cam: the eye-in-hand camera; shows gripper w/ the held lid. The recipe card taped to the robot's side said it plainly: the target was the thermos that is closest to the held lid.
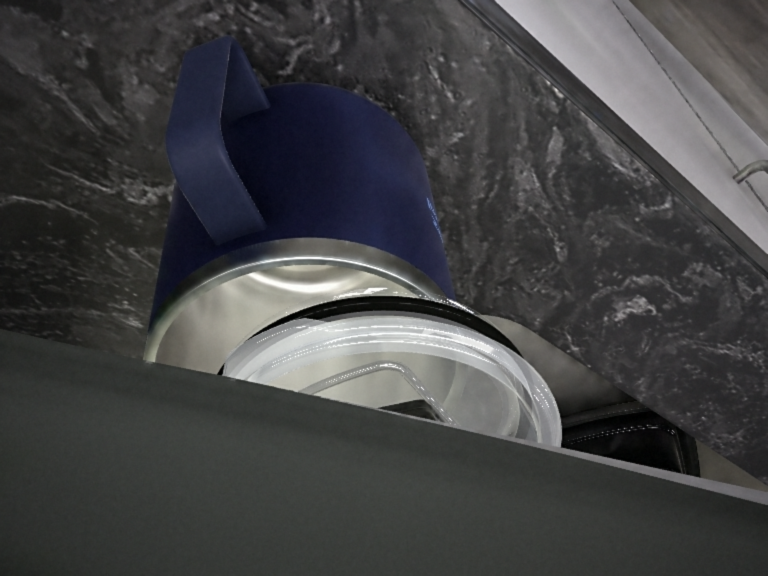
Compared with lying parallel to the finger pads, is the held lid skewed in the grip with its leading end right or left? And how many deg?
Unclear from this view: probably between 20° left and 15° right. I'd look again from closer, or from another side.

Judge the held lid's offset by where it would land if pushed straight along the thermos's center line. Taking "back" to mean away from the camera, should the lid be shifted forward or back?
back

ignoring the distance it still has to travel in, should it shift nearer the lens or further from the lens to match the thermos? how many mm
further from the lens, 8 mm

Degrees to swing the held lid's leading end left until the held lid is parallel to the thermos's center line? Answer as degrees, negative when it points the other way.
0

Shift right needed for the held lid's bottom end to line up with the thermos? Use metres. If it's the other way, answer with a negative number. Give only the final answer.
-0.016
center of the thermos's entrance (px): x=308, y=383
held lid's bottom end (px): x=370, y=400
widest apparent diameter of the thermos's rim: 305 px
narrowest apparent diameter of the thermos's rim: 209 px
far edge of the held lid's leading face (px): x=372, y=492
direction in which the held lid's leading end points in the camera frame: [-0.08, -0.65, 0.76]
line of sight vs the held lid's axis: 48°
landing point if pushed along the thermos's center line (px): x=366, y=358
